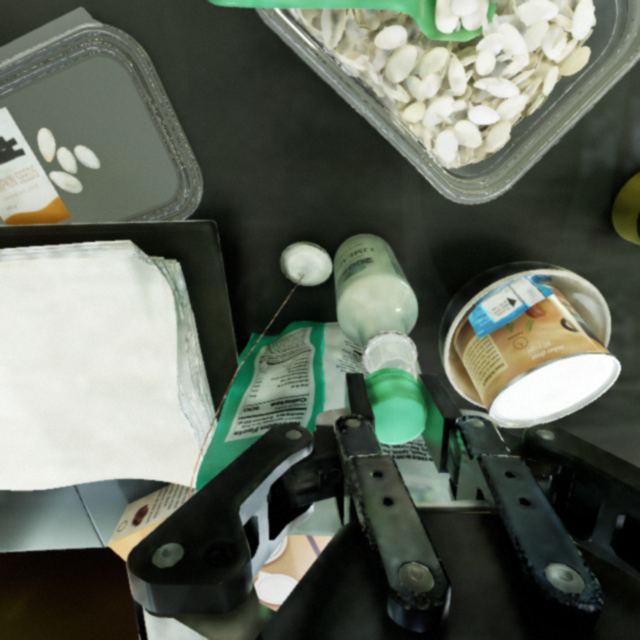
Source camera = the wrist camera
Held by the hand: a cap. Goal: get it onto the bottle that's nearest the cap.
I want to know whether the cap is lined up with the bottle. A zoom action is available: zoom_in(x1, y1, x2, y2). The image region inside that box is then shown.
zoom_in(320, 310, 450, 440)
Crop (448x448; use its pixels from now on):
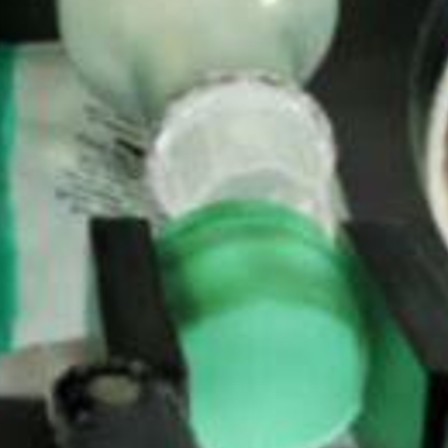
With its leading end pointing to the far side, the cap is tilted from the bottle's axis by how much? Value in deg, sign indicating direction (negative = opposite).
-1
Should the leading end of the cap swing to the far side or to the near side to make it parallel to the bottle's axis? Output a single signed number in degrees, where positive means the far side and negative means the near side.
1
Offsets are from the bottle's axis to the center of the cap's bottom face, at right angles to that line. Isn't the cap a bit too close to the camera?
Yes
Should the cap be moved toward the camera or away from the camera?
away from the camera
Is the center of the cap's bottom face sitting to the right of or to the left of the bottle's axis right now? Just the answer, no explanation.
Left
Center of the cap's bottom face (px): (236, 282)
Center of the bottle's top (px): (257, 227)
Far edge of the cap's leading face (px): (256, 359)
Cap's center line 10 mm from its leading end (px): (249, 336)
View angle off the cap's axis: 39°
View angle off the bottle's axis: 35°
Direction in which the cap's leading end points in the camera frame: [-0.01, -0.47, 0.88]
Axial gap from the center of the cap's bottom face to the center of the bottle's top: 14 mm
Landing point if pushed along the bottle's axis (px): (221, 219)
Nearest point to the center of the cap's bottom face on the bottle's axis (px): (274, 290)
